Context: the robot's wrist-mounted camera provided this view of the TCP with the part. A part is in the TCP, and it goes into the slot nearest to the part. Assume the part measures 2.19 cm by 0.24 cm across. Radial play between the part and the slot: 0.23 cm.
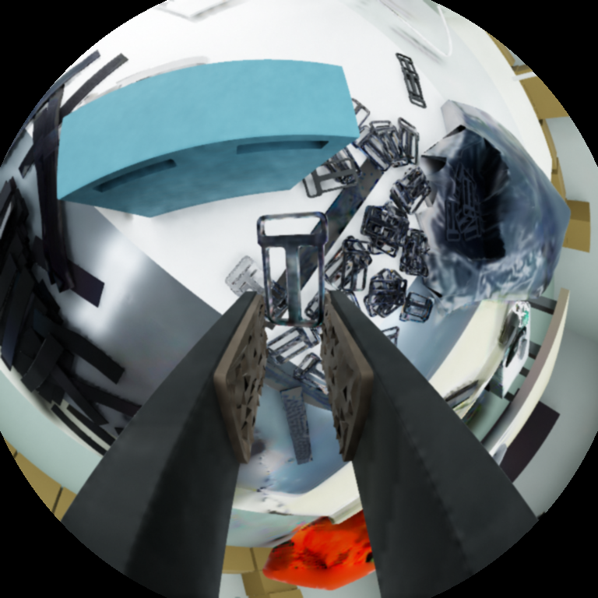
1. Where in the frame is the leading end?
(290, 213)
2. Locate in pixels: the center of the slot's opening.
(283, 145)
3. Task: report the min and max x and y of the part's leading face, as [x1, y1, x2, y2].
[256, 210, 326, 216]
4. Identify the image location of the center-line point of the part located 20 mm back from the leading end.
(293, 278)
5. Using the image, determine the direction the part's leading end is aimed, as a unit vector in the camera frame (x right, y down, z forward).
[-0.04, -0.95, -0.29]
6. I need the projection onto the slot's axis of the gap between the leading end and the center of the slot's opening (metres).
0.020 m
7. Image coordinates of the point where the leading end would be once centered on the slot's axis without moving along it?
(293, 211)
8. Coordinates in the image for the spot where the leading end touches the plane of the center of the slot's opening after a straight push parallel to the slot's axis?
(280, 149)
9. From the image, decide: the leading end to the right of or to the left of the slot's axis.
left
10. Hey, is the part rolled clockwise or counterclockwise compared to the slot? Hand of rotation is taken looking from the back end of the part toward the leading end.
counterclockwise
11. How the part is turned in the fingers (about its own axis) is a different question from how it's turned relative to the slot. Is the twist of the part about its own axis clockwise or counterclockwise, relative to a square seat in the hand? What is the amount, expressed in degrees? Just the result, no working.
counterclockwise, 16°
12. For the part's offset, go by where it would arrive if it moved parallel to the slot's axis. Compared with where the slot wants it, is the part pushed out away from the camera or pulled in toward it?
Pushed out
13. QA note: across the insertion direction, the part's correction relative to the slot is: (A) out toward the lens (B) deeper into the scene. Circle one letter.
A
